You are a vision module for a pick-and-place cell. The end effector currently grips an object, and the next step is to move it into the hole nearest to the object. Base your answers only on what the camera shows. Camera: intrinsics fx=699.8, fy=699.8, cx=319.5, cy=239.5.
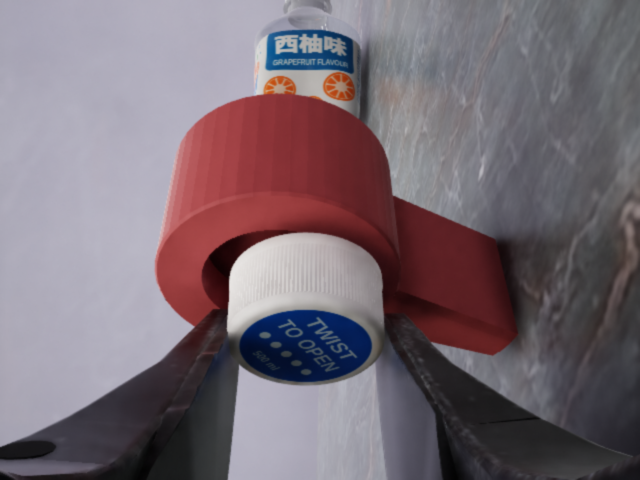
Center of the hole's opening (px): [278, 282]
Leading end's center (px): [306, 282]
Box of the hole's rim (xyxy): [201, 230, 354, 326]
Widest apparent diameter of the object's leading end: 152 px
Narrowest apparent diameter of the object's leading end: 93 px
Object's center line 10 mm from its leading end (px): [305, 323]
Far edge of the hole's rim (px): [278, 326]
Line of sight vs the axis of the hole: 51.2°
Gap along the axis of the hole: 2.4 mm
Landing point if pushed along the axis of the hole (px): [306, 273]
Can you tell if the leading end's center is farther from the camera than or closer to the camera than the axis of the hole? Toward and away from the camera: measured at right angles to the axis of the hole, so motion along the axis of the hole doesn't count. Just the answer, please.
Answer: Closer
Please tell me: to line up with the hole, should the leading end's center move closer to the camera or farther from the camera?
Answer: Farther
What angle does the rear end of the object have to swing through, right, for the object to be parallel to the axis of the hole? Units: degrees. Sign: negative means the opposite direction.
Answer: 0.0
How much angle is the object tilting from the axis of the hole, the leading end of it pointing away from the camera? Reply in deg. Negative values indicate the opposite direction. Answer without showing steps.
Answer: -1.1
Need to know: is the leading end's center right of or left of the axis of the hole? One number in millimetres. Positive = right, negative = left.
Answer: 5.6
